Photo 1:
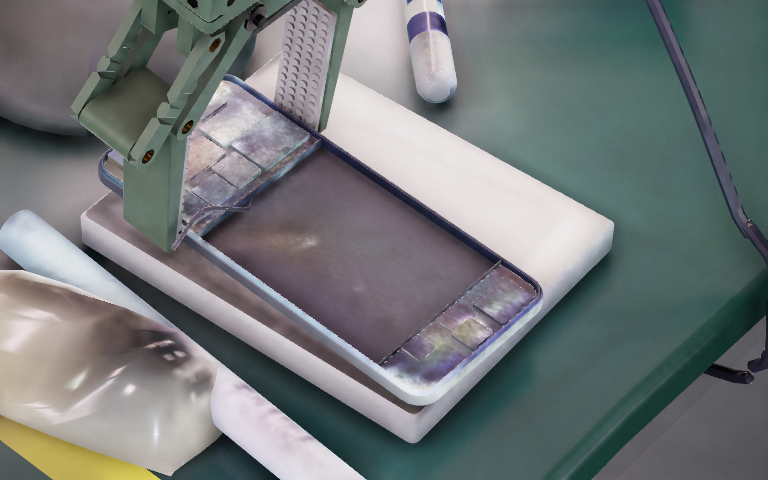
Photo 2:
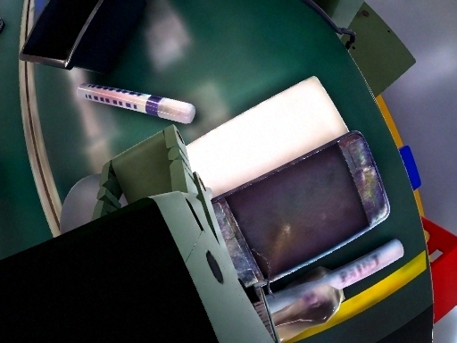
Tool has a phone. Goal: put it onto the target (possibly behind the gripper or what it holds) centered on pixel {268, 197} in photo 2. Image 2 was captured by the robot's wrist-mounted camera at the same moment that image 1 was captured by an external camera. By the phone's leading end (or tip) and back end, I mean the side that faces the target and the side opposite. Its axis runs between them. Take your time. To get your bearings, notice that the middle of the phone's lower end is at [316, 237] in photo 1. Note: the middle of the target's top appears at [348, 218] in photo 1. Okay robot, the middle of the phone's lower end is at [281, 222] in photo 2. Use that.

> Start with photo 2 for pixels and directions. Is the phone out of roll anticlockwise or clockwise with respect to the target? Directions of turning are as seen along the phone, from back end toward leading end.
Clockwise
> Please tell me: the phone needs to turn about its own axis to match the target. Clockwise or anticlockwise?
Anticlockwise
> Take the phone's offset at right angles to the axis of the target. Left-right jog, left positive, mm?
10 mm
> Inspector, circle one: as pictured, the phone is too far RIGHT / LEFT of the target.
Right
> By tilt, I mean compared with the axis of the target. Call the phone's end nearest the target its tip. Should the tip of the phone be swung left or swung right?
It should be swung right.
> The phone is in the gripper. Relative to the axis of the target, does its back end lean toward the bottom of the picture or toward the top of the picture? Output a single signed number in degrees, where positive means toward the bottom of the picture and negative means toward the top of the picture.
-1
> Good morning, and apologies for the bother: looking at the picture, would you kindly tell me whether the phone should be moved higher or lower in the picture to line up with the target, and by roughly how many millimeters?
Higher, by 17 mm
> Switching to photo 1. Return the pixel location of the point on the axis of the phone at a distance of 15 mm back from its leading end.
[318, 210]
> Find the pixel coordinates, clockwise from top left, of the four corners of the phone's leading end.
[87, 175], [222, 78], [552, 302], [421, 416]
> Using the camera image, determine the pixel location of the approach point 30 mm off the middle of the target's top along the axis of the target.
[349, 162]
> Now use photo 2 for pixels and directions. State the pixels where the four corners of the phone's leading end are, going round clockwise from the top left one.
[158, 222], [356, 127], [388, 213], [202, 302]
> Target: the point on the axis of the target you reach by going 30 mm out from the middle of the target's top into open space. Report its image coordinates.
[270, 204]
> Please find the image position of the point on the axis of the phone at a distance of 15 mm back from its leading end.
[285, 227]
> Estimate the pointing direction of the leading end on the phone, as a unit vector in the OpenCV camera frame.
[0.08, 0.00, 1.00]
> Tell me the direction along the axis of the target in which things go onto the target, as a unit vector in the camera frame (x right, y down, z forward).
[0.12, -0.02, 0.99]
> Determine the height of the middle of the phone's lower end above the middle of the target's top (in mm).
6
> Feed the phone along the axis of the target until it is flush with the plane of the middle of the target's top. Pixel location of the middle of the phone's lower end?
[281, 220]
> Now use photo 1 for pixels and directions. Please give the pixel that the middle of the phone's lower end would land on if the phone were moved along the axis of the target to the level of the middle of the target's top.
[316, 248]
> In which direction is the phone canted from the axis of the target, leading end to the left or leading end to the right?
Left
